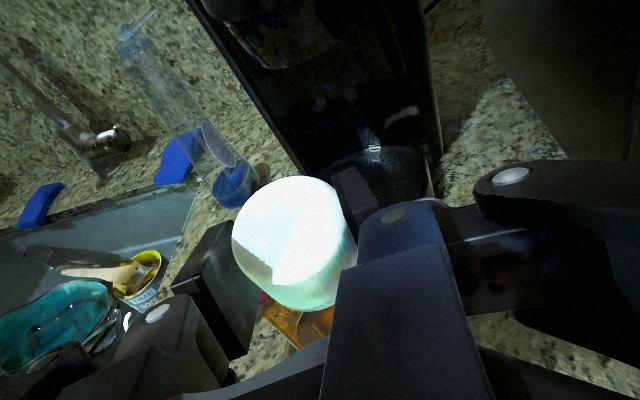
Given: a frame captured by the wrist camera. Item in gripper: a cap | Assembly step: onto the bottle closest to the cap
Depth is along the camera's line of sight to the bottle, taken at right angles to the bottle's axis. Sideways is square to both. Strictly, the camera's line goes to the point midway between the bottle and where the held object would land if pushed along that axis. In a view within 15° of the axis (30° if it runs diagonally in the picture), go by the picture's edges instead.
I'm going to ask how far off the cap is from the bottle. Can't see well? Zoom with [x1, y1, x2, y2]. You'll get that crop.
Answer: [220, 170, 420, 370]
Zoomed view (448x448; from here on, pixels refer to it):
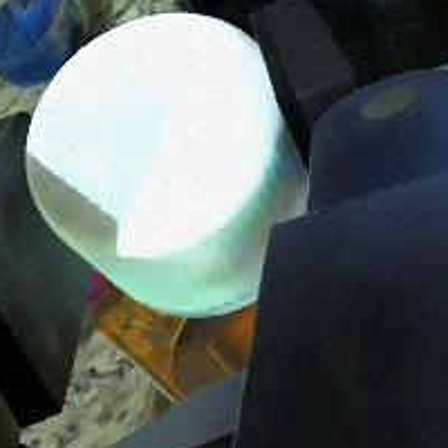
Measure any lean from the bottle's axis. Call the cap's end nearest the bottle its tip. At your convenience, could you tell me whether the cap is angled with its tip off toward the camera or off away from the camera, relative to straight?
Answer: Away
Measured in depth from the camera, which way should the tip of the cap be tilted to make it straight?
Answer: Toward the camera
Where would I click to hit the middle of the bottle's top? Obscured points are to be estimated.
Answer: (176, 273)
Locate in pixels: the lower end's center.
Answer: (206, 200)
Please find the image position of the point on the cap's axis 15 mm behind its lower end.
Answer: (176, 156)
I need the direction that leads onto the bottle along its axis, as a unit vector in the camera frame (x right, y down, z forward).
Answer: [0.38, 0.66, 0.65]
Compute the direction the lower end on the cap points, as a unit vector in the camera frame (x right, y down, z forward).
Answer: [0.22, 0.48, 0.85]
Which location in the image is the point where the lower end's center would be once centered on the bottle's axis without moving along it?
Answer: (148, 238)
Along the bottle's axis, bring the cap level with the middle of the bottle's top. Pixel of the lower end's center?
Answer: (232, 237)
